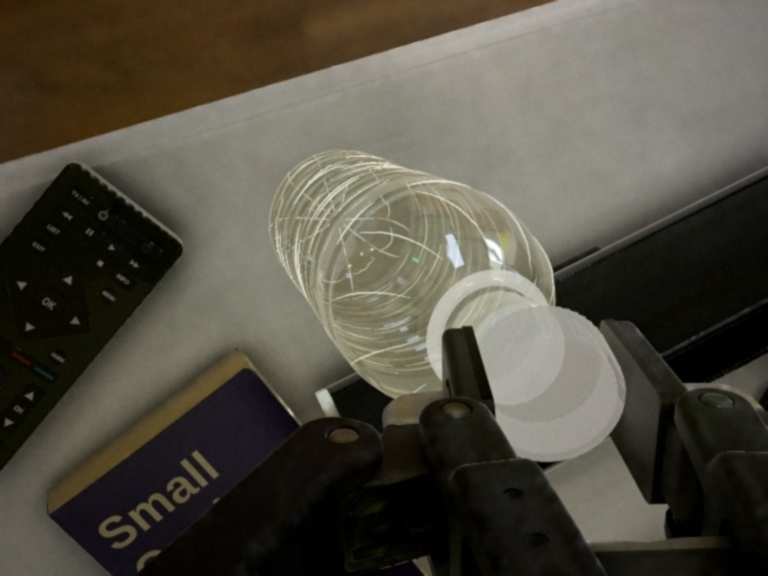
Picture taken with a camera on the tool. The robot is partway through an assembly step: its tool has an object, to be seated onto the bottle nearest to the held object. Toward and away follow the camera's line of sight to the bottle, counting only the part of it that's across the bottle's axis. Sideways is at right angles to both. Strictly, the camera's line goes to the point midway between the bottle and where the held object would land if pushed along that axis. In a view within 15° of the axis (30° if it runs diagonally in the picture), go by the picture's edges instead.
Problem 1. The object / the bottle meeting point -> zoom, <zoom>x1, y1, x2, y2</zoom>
<zoom>430, 240, 700, 510</zoom>
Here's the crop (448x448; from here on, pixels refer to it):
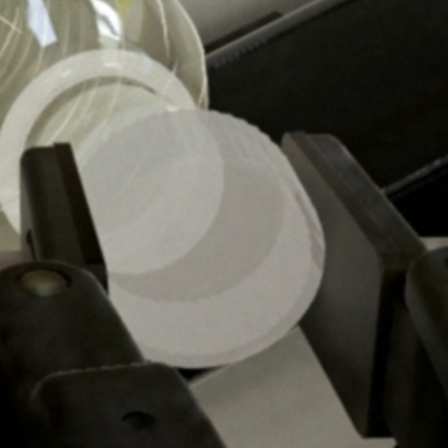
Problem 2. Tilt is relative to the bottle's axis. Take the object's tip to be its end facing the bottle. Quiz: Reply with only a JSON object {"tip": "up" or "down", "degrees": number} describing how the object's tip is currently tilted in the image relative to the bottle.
{"tip": "up", "degrees": 15.1}
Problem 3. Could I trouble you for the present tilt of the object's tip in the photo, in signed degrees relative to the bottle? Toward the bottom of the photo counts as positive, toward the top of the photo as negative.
-15.1°
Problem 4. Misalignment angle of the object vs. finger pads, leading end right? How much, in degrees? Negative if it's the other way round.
+0.3
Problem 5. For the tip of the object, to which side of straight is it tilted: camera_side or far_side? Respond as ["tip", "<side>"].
["tip", "far_side"]
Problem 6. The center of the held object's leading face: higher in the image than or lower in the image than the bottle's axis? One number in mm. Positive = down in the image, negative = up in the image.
-0.6
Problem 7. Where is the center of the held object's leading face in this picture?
[182, 214]
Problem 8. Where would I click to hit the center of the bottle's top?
[143, 190]
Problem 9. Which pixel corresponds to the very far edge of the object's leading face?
[263, 280]
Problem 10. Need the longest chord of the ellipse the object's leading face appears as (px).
234 px
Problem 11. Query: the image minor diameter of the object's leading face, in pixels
203 px
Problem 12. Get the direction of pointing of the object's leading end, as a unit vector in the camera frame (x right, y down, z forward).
[0.00, -0.37, 0.93]
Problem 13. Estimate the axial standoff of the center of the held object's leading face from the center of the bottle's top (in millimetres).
10.6 mm
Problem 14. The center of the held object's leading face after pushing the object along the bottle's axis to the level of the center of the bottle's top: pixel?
[146, 187]
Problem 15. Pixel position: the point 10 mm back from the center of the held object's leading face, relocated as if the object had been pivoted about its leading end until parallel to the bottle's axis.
[220, 242]
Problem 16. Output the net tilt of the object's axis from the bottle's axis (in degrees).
17.0°
